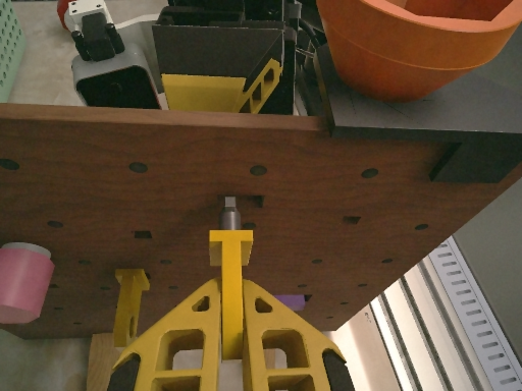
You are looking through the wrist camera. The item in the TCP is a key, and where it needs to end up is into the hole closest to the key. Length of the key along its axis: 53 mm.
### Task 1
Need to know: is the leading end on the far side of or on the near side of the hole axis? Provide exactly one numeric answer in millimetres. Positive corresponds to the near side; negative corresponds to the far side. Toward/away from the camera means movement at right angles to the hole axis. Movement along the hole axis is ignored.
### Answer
3.4

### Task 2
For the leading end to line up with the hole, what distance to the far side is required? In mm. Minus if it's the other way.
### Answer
3.4

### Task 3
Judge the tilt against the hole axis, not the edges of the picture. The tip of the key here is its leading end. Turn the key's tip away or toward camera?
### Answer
away

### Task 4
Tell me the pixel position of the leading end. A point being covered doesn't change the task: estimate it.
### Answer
(229, 206)

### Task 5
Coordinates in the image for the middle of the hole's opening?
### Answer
(240, 201)

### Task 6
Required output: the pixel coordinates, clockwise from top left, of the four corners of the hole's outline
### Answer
(217, 194), (264, 195), (262, 207), (217, 206)

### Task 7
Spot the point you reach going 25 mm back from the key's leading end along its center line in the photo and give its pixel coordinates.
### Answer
(230, 271)

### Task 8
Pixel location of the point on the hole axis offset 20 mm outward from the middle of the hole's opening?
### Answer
(241, 248)

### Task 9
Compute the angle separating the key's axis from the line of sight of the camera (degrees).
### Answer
62

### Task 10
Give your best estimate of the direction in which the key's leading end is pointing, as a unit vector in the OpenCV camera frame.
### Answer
[-0.06, -0.87, 0.49]

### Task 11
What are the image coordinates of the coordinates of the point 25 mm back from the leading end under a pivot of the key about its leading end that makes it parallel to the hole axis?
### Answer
(229, 270)

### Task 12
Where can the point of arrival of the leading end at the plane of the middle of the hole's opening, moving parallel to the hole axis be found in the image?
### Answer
(229, 196)

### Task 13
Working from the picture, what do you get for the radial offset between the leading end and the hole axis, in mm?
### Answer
5.4
